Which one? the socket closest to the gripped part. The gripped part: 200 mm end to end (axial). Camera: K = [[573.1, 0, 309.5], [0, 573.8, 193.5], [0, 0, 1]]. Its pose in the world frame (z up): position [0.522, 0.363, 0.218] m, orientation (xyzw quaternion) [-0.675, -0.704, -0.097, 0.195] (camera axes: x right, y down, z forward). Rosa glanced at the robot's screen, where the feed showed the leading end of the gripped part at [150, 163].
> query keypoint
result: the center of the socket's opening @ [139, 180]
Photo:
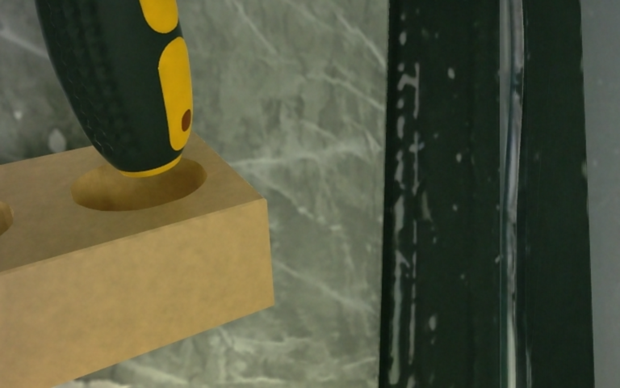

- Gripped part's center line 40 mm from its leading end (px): [111, 20]
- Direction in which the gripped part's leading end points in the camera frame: [0.08, 0.82, 0.56]
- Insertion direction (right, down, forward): [0.03, 0.88, 0.47]
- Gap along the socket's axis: 3.9 mm
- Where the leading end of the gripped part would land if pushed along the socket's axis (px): [152, 175]
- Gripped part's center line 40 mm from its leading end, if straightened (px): [124, 15]

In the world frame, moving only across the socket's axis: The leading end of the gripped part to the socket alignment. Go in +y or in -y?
-y

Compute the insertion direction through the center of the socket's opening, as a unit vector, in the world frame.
[0.81, 0.27, -0.52]

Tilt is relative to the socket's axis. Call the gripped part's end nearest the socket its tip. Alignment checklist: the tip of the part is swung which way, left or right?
right

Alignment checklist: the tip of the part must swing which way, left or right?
left

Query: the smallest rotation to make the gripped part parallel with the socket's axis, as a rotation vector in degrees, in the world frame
[-2, -5, -5]

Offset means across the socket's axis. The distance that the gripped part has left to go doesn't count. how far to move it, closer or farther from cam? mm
closer, 2.2 mm

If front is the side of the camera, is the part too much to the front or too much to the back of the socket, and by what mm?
Too much to the back, 2.2 mm.

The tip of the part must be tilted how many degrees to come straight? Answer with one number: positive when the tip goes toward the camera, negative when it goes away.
+5°

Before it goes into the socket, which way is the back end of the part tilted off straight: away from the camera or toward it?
The back end is tilted 5° toward the camera.
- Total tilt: 7°
